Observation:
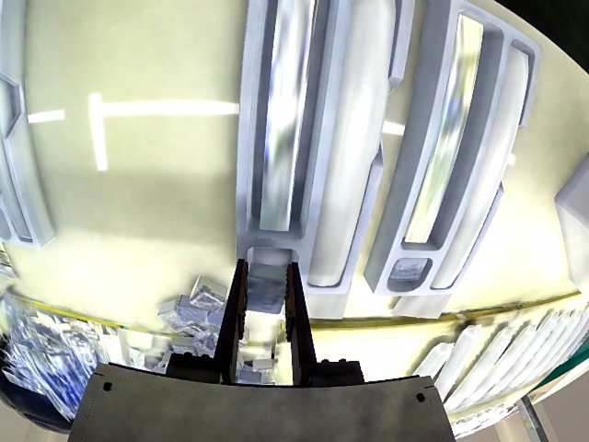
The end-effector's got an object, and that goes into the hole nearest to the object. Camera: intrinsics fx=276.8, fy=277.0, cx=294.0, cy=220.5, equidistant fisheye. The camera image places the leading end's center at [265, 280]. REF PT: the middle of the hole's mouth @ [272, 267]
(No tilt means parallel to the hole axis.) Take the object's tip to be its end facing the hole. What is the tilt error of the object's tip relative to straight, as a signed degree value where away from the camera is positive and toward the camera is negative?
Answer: +4°

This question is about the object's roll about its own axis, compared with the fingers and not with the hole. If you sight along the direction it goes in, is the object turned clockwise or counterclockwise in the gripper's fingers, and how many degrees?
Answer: Clockwise, 7 degrees

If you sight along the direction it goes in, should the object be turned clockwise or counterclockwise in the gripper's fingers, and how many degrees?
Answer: Counterclockwise, 7 degrees

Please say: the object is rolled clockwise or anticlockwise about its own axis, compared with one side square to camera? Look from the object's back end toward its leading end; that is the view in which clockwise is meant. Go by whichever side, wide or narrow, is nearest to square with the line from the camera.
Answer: clockwise

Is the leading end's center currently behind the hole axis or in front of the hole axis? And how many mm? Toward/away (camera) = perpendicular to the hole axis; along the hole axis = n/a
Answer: 2 mm behind

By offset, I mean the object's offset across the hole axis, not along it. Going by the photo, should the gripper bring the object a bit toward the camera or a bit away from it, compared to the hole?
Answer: A bit toward the camera, 2 mm.

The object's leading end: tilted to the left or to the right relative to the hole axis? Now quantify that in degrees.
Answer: 0°

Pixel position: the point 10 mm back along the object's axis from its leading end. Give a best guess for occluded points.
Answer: [265, 290]

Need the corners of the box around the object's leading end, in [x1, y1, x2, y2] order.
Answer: [243, 260, 289, 299]

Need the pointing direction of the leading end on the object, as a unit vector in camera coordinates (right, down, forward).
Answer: [-0.05, -0.47, 0.88]

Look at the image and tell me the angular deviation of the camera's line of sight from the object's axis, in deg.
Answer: 40

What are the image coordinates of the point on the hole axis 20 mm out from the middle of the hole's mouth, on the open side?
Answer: [271, 285]

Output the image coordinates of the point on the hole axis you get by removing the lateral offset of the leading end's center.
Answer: [271, 279]

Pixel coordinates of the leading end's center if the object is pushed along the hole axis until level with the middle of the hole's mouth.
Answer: [266, 268]

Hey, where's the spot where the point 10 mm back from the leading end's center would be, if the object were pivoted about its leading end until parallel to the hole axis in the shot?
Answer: [265, 290]
